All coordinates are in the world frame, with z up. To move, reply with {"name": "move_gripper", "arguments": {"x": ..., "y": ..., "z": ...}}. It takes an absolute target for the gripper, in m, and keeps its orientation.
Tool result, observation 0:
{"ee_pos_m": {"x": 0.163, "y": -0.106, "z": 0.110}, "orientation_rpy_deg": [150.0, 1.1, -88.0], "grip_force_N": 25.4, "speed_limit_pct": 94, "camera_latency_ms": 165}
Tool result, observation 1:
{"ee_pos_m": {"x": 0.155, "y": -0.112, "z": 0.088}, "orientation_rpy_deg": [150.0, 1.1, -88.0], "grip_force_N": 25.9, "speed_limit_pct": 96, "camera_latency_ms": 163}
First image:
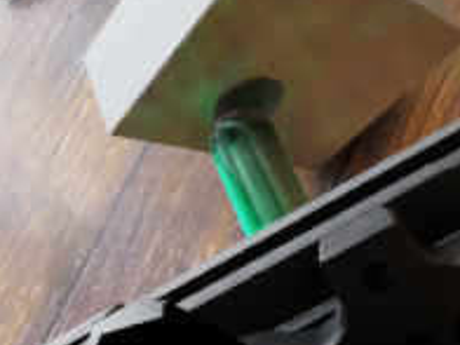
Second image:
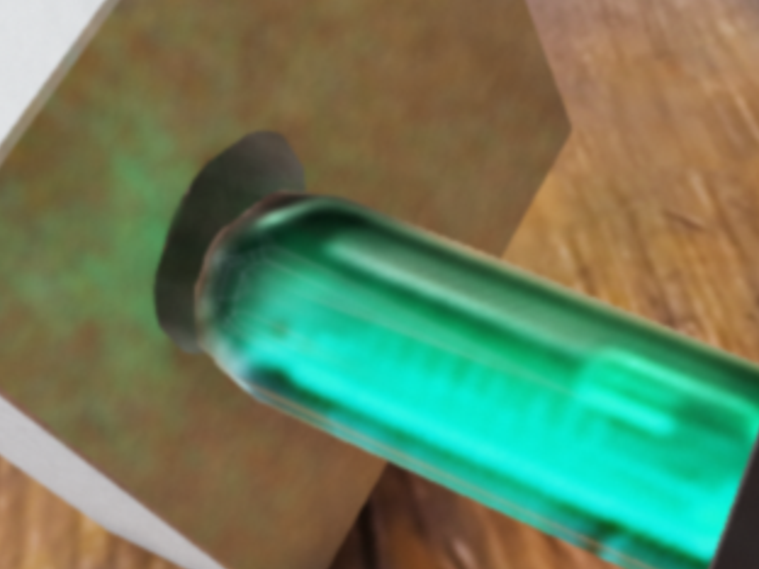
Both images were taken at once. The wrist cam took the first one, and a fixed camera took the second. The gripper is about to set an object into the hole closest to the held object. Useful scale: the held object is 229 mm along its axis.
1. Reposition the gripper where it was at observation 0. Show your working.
Now at {"x": 0.155, "y": -0.112, "z": 0.088}
Move by {"x": 0.008, "y": 0.006, "z": 0.022}
x: 0.155 + 0.008 = 0.163
y: -0.112 + 0.006 = -0.106
z: 0.088 + 0.022 = 0.110
Final answer: {"name": "move_gripper", "arguments": {"x": 0.163, "y": -0.106, "z": 0.110}}
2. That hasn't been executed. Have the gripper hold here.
{"name": "move_gripper", "arguments": {"x": 0.155, "y": -0.112, "z": 0.088}}
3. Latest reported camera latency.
163 ms
